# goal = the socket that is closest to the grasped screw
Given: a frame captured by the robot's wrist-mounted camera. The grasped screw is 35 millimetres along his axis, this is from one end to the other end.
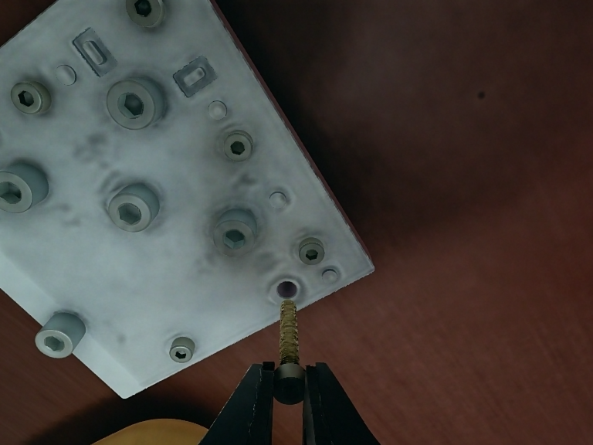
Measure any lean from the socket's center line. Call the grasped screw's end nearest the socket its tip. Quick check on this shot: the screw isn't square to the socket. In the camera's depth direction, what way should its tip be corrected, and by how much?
Toward the camera, 3°
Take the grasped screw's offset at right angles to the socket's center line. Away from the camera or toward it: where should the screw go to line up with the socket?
Away from it
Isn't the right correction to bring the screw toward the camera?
No
